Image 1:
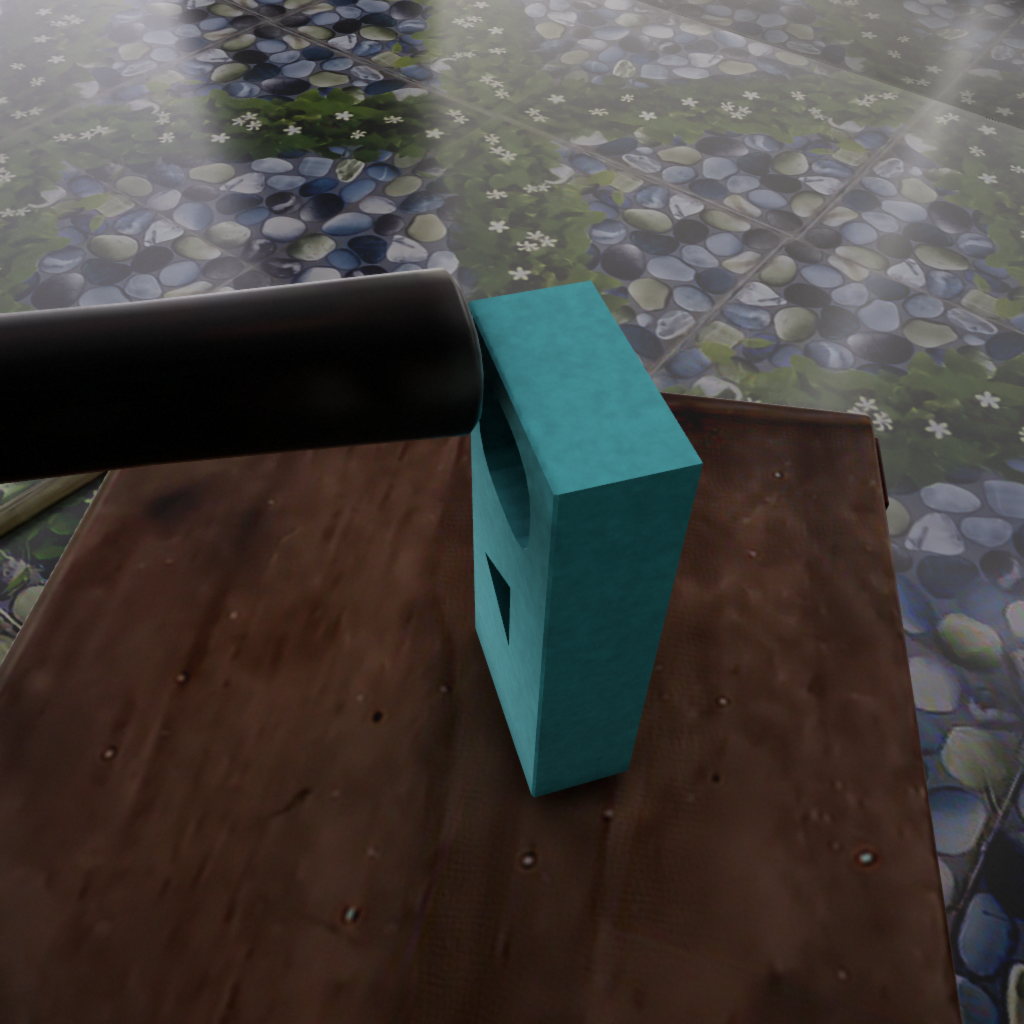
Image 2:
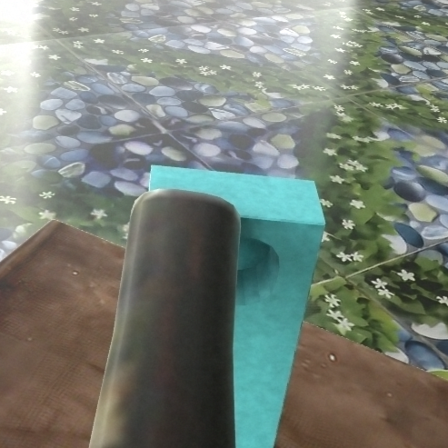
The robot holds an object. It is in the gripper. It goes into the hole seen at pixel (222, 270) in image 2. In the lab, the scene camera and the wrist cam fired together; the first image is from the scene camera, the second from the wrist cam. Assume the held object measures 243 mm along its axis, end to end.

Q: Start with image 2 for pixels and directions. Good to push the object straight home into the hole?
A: No. Tilt the object's rear end 3° to the right and 3° further from the camera, pivoting on its leading end. Shift the object 9.7 mm to the right and 17.5 mm further from the camera. Then slide it straight in.
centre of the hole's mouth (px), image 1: (502, 461)
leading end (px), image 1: (466, 349)
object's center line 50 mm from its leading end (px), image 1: (156, 381)
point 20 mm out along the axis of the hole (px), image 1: (389, 485)
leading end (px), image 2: (184, 223)
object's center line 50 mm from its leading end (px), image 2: (173, 343)
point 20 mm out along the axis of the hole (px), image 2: (225, 317)
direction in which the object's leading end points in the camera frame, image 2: [0.08, -0.43, 0.90]
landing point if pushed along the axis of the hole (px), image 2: (184, 217)
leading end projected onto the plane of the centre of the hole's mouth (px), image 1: (482, 346)
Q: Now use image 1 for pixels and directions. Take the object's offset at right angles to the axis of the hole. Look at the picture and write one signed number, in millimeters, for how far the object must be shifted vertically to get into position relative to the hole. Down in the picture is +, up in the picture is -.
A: +19.9 mm
